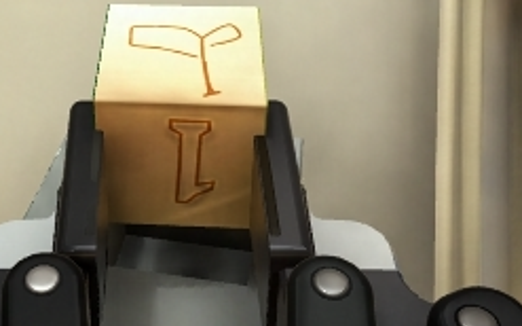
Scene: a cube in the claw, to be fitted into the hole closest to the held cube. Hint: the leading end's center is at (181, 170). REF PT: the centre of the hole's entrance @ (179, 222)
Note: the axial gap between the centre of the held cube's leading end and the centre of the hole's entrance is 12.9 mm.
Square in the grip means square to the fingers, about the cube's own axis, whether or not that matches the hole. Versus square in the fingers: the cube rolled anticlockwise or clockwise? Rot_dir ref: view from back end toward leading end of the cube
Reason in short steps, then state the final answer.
Across its leading end, its midline runs from (107, 167) to (256, 172)
Square in the fingers, that would run from (107, 170) to (256, 170)
So it's rolled about 3° clockwise
Final answer: Clockwise

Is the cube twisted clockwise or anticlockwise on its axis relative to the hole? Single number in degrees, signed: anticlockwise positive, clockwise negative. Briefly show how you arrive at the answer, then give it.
Across its leading end, its midline runs from (107, 167) to (256, 172)
Matched to the hole, that would run from (109, 160) to (256, 180)
So it's rolled about 8° anticlockwise
Final answer: 8

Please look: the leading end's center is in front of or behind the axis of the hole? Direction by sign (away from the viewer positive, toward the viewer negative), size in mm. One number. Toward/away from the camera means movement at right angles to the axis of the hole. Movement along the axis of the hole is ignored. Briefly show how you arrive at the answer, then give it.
Leading end at (181, 170), hole at (179, 222)
Gap along the axis ≈ 12.9 mm
Pushed straight in, it lands at (181, 222)
Its miss has a component of 0.4 px toward the viewer
Scale that way ≈ 3.17 px/mm
Offset = 0.4 / 3.17 = 0.1 mm
Final answer: -0.1

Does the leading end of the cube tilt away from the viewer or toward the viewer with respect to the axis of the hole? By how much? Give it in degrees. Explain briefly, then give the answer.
If it were straight, the cube would be seen about 55° from end-on
It's seen about 46° from end-on
Its back end leans 55 - 46 = 9° toward the viewer, so its leading end points away from the viewer
Final answer: 9° away

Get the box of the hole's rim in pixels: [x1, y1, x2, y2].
[88, 169, 262, 286]

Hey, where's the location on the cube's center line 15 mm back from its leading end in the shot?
(181, 112)

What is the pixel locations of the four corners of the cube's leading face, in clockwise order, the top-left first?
(114, 118), (253, 122), (260, 230), (100, 223)

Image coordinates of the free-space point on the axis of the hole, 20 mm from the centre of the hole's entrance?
(179, 139)

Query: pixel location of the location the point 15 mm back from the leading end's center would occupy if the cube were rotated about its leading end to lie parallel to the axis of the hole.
(181, 105)

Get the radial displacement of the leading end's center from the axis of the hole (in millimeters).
0.4
